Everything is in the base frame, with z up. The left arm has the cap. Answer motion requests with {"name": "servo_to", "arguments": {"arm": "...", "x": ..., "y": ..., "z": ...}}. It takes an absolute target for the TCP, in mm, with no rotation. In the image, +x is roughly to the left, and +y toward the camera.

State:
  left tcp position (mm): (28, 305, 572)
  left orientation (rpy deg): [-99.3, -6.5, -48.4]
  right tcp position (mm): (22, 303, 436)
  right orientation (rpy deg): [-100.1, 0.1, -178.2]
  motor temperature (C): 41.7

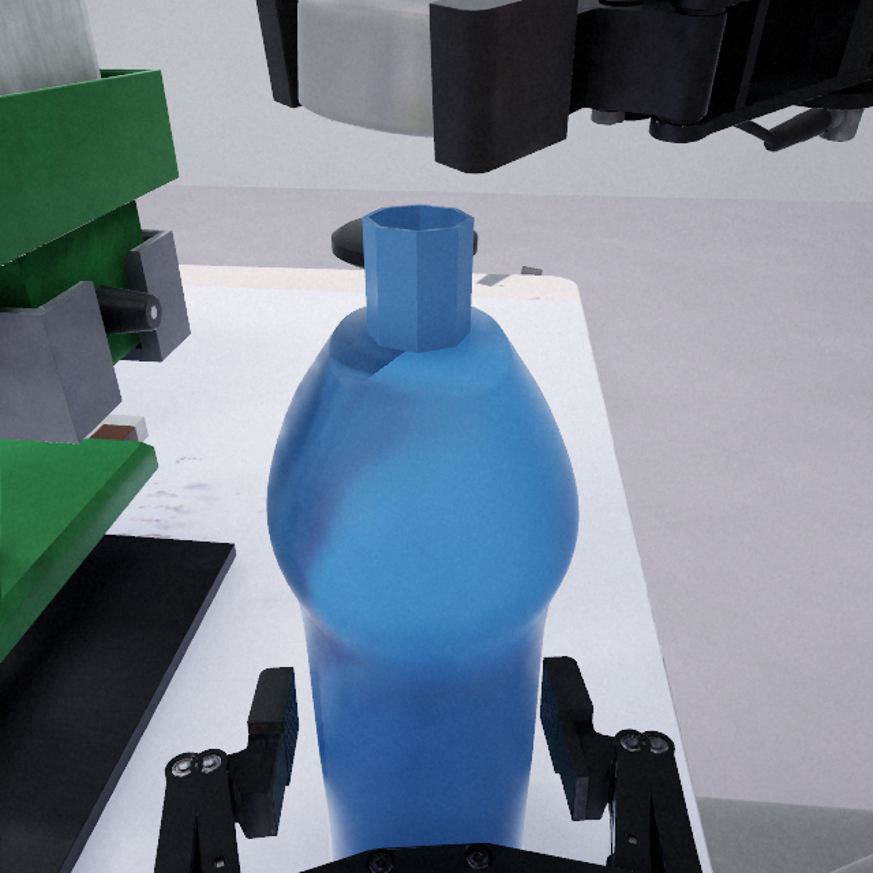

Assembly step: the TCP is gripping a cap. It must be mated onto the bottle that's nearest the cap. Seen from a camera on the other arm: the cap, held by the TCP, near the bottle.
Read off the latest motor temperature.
41.7 C

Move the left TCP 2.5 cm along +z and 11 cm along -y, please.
{"name": "servo_to", "arguments": {"arm": "left", "x": 28, "y": 195, "z": 597}}
